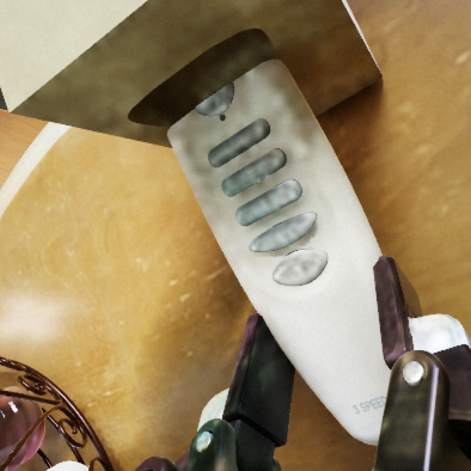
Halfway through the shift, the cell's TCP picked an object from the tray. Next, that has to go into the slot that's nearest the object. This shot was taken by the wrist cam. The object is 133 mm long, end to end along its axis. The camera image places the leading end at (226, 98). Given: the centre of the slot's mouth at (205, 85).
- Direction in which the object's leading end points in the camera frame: [-0.46, -0.89, -0.02]
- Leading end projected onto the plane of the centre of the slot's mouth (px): (224, 93)
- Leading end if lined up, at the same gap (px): (207, 90)

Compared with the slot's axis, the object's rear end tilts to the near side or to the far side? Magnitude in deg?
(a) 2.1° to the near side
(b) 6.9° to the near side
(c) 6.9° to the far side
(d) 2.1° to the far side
c

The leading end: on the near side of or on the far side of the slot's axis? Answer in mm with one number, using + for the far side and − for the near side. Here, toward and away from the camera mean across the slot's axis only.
9

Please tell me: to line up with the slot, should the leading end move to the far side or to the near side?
Near side

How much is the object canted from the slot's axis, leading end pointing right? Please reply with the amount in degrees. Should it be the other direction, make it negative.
-4.8

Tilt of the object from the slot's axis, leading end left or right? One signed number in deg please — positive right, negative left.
-4.8
